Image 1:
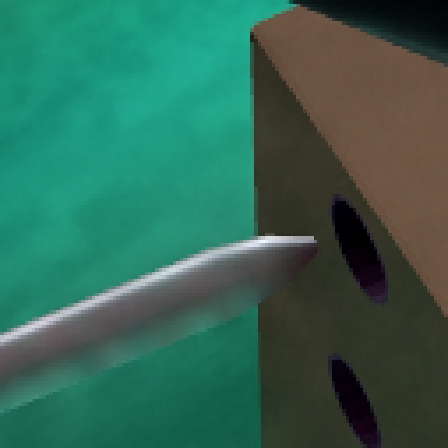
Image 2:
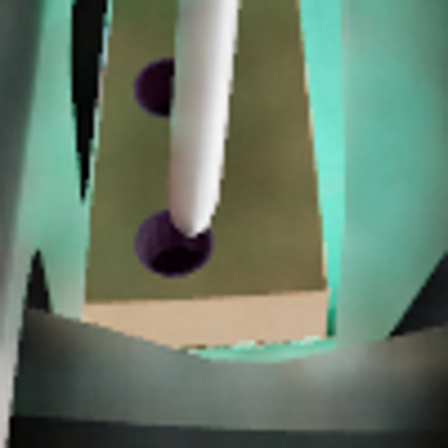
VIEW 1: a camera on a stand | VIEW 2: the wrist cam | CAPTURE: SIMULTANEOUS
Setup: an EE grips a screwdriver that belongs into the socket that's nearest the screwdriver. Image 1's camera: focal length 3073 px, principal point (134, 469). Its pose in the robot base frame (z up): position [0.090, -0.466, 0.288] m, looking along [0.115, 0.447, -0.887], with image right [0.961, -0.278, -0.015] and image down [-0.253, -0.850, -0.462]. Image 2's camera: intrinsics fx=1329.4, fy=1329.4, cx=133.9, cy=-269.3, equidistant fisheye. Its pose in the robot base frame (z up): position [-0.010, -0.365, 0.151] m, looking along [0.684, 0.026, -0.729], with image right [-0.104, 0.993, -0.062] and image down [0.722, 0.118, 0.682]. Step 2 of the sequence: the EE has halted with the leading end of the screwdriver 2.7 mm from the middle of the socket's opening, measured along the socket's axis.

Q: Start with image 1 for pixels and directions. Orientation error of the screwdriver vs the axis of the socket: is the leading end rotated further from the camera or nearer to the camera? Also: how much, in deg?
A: nearer, 7 degrees
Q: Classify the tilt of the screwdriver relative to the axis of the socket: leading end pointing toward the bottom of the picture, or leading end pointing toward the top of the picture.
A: down
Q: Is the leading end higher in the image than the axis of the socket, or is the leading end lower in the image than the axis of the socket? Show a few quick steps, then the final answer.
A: Leading end at (316, 244), socket at (358, 250)
Gap along the axis ≈ 2.7 mm
Pushed straight in, it lands at (346, 231)
Its miss has a component of 22.2 px toward the top of the picture
Scale that way ≈ 12.71 px/mm
Offset = 22.2 / 12.71 = 1.7 mm
Answer: higher
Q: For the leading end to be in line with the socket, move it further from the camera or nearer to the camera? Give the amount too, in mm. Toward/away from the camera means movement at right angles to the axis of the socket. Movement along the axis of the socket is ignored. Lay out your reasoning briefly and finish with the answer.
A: Image 1: leading end at (316, 244), socket at (358, 250)
Image 2: leading end at (189, 232), socket at (174, 242)
Let g be the gap along the axis, d the offset away from image 1's camera, and s the offset downward in image 1
s ≈ -1.7 mm
In image 1 it looks 2.9 mm out along the axis: 0.96 g + 0.29 d = 2.9
In image 2 it looks 2.0 mm across the axis (right is positive): 0.61 d - 0.79 s = 2.0
Solving: g = 2.7 mm, d = 1.1 mm
Answer: nearer, 1.1 mm
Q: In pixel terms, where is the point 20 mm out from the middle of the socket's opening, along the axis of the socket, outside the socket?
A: (131, 352)
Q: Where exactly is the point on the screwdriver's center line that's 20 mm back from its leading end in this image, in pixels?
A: (81, 339)
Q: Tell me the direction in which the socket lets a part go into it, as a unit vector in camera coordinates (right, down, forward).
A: [0.89, -0.41, 0.20]
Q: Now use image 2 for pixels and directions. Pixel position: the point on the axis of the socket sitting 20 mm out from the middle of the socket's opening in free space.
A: (163, 166)
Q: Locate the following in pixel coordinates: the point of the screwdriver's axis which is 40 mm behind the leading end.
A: (208, 22)
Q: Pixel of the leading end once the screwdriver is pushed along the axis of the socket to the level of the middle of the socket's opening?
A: (190, 242)
